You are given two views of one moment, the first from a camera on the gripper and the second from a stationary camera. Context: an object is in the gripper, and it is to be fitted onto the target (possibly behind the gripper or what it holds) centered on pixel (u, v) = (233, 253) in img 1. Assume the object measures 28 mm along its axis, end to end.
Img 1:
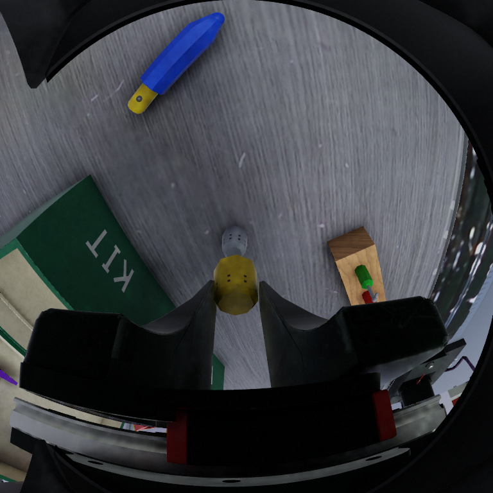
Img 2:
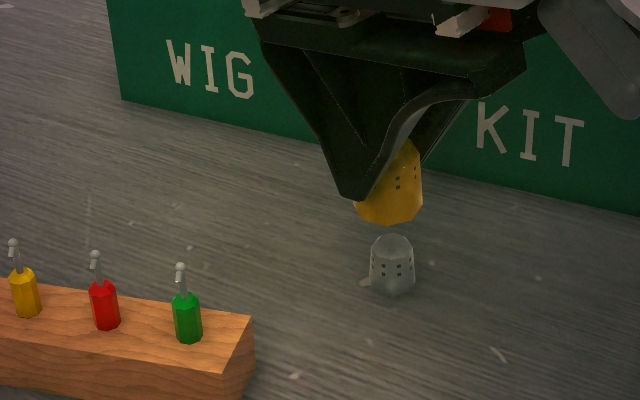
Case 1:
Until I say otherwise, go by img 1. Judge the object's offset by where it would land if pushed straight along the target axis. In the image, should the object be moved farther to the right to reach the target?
No

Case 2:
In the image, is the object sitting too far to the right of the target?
Yes

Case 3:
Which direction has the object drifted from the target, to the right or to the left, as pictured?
It has drifted to the right.

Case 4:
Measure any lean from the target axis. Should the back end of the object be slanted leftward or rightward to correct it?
It should be slanted leftward.

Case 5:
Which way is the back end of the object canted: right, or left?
It's canted right.

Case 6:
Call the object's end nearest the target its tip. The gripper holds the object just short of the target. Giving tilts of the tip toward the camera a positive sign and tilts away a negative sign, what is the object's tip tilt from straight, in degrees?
-2°

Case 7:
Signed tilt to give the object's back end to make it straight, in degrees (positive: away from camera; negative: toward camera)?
+2°
